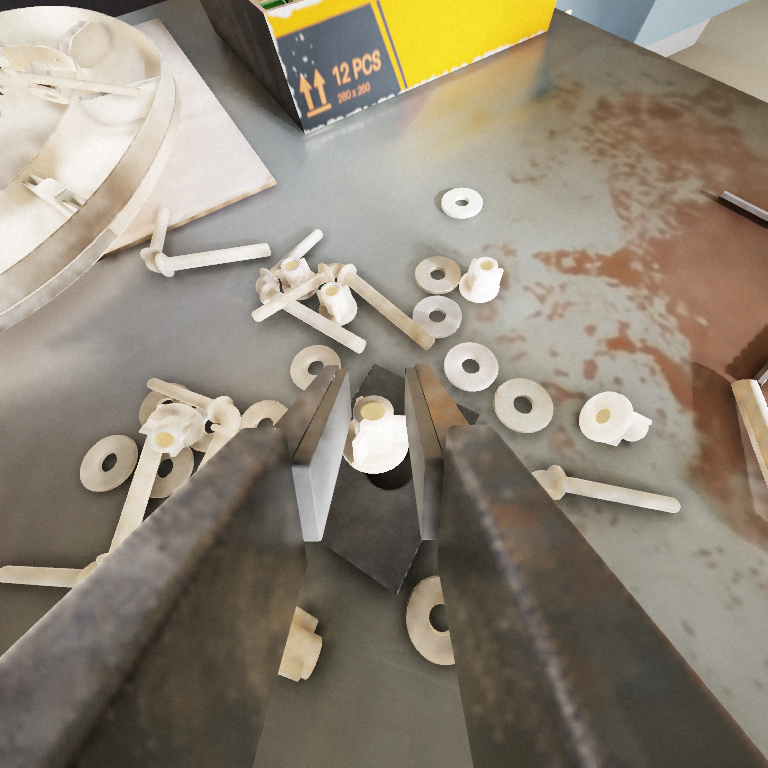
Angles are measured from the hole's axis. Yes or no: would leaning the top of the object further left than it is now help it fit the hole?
yes
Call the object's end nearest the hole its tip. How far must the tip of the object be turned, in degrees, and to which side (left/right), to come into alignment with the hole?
3 degrees, right
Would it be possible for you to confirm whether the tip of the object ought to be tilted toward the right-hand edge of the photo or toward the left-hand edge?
It ought to be tilted toward the right-hand edge.
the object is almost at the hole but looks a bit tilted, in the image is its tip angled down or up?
its tip is angled down.
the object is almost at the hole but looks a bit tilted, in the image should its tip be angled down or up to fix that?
its tip should be angled up.
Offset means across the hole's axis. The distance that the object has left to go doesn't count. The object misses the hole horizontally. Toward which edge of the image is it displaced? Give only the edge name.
left
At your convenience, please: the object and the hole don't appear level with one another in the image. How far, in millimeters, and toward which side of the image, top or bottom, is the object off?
Toward the top, 3 mm
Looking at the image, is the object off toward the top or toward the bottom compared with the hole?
It's off toward the top of the image.
